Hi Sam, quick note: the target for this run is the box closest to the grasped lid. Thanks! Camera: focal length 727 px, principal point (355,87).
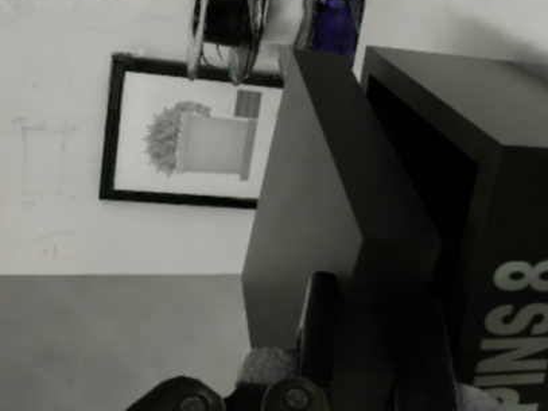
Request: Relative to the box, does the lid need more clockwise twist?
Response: No.
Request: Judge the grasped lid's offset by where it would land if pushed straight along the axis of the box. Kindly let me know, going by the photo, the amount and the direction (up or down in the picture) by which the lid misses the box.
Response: Down, 7.2 mm
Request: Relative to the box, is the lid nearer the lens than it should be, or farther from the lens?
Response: Farther
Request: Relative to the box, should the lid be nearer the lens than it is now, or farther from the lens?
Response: Nearer
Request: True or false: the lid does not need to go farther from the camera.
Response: True
